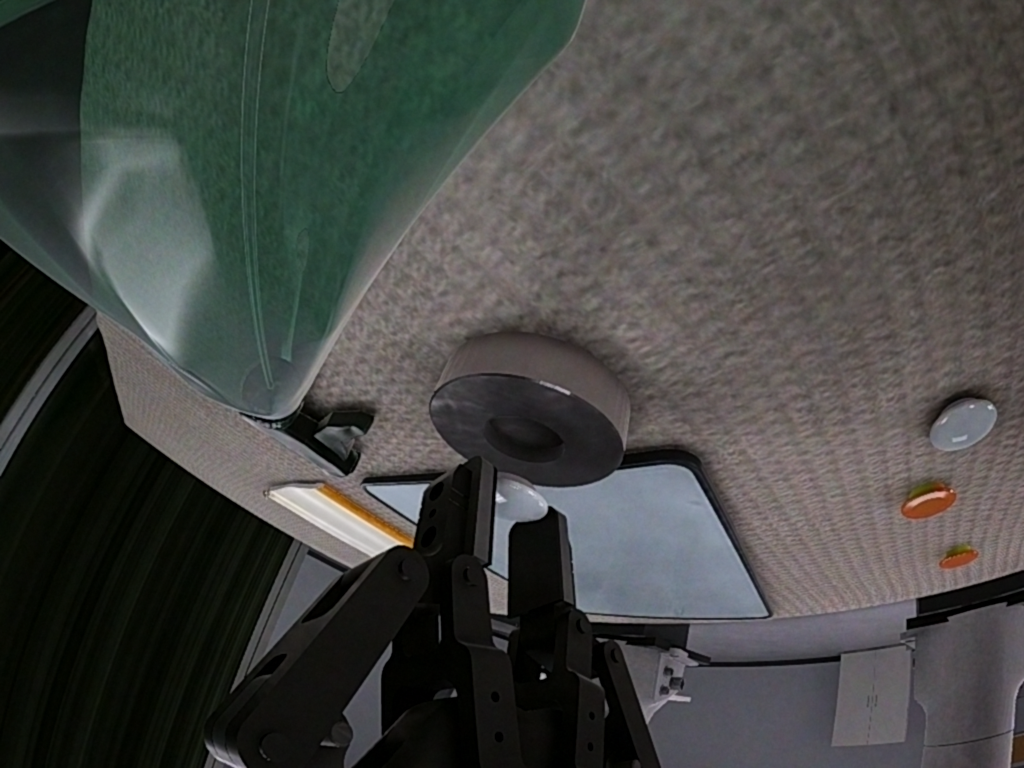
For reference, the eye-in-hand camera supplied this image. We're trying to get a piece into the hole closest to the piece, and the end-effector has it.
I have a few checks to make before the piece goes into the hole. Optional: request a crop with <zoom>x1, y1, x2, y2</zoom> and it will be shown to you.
<zoom>460, 390, 610, 540</zoom>
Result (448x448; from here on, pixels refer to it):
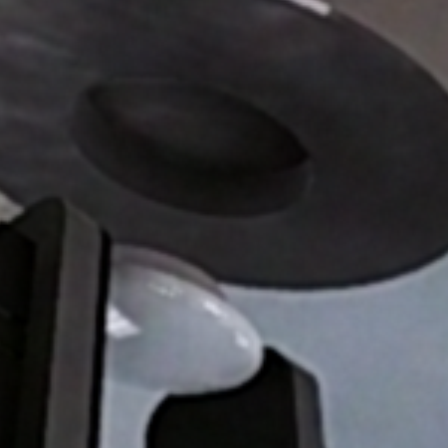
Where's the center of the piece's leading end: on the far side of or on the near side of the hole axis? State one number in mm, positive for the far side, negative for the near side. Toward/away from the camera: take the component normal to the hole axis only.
+3.2
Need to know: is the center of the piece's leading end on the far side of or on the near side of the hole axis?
Far side
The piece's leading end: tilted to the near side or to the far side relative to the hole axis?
Far side
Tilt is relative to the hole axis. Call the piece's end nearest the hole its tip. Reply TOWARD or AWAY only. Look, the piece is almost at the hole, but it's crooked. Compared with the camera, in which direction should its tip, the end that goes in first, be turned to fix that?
TOWARD
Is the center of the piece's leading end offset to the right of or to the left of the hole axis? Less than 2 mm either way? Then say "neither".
neither
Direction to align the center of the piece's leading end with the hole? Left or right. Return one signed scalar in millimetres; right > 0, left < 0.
+0.1
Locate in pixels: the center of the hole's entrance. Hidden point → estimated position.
(188,151)
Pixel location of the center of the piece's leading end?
(146,287)
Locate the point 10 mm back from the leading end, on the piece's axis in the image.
(123,364)
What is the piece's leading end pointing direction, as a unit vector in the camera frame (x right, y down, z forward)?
[0.25, -0.75, 0.61]
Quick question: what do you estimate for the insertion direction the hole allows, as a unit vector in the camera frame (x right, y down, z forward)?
[0.27, -0.76, 0.59]
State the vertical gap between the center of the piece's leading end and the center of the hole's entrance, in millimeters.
17.1
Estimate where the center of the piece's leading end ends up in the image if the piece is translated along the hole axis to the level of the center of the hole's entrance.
(184,164)
